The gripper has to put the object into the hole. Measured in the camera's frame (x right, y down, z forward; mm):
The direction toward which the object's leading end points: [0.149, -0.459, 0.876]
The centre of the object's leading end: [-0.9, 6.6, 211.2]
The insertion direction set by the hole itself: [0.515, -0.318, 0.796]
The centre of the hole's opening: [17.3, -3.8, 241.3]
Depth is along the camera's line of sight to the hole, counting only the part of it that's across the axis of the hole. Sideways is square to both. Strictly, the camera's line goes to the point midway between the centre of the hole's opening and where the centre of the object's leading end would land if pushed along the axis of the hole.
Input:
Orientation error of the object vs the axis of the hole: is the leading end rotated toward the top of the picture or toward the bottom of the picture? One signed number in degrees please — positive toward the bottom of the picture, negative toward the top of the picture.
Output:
-19
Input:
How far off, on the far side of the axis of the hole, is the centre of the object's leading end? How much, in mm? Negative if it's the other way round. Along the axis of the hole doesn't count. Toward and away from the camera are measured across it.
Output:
-1.6
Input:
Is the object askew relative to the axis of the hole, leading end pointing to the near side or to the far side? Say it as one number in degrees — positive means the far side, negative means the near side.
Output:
14
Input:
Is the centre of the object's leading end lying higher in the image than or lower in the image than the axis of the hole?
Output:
higher
